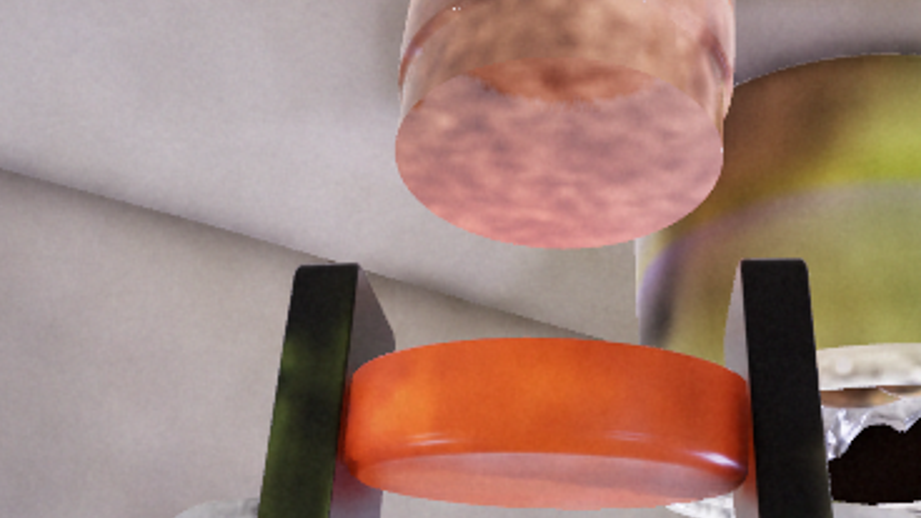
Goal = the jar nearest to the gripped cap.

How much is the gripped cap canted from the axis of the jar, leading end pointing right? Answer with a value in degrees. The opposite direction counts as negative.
-1
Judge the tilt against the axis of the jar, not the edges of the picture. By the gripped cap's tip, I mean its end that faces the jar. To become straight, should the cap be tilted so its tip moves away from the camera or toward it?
It should be tilted so its tip moves away from the camera.
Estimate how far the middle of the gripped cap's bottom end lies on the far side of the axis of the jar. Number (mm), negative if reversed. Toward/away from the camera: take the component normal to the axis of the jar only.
0
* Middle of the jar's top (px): (556, 166)
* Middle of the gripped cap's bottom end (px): (549, 390)
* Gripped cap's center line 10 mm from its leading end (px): (547, 482)
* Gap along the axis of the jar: 29 mm
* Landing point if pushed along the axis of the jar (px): (558, 167)
